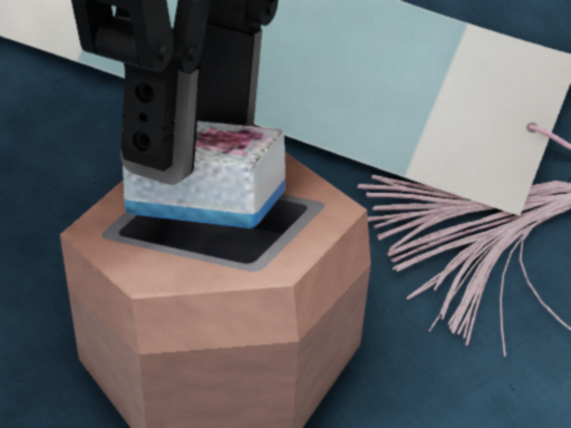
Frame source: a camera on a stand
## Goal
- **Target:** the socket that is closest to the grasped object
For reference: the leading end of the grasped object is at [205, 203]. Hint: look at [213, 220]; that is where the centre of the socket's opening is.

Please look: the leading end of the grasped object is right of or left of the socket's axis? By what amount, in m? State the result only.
0.0017 m left
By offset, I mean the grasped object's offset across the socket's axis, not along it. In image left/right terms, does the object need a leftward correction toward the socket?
No
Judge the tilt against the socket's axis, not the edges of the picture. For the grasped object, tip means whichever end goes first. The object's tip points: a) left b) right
a
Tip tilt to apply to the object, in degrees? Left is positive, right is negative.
-4°
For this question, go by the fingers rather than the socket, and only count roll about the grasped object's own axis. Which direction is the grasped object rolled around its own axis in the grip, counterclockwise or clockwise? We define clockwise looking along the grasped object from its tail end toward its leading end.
counterclockwise
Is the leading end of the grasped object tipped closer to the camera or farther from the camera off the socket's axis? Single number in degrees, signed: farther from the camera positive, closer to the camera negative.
-6
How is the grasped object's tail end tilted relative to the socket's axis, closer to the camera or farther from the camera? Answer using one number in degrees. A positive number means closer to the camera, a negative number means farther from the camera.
-6
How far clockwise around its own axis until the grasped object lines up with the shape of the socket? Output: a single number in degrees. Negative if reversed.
12
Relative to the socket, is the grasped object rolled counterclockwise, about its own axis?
yes
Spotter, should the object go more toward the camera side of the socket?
Yes
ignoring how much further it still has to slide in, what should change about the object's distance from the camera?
make it closer
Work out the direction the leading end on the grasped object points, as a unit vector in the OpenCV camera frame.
[0.01, 0.92, 0.39]
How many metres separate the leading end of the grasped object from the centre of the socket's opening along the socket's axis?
0.0041 m
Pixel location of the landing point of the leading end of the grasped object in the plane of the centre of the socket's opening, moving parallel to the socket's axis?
[206, 214]
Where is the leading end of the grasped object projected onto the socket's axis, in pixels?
[211, 209]
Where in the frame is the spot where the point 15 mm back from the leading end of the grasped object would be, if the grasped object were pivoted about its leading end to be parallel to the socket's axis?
[200, 161]
